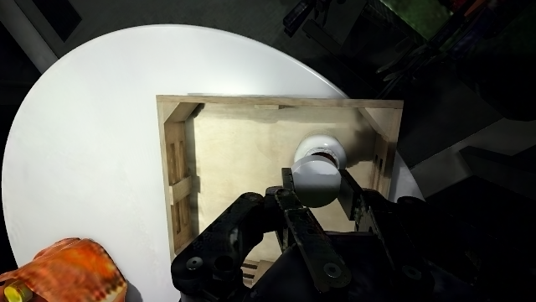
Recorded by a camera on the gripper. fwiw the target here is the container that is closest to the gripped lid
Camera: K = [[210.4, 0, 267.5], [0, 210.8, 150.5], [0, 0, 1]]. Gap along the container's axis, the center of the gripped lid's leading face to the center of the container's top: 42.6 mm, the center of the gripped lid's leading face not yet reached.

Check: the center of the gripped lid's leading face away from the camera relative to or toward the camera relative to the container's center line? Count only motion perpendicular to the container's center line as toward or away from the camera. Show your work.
Leading end at (312, 178), container at (320, 167)
Gap along the axis ≈ 42.6 mm
Pushed straight on, it lands at (313, 163)
Its miss has a component of 3.7 px toward the camera
Scale that way ≈ 0.98 px/mm
Offset = 3.7 / 0.98 = 3.8 mm
Final answer: Toward
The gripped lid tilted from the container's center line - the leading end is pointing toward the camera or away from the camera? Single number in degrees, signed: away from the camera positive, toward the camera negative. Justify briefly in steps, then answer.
Leading end at (312, 178)
10 mm back along its center line: (315, 184)
If it were straight, that would be at (312, 183)
The difference has a component of 1.6 px away from the camera
At about 1.27 px/mm, that's 1.6 / 1.27 = 1.3 mm
Its tail end leans asin(1.3 / 10) = 7° that way, so its leading end points toward the camera
Final answer: -7
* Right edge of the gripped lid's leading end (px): (338, 176)
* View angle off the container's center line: 17°
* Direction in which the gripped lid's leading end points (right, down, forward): [0.02, -0.32, 0.95]
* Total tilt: 13°
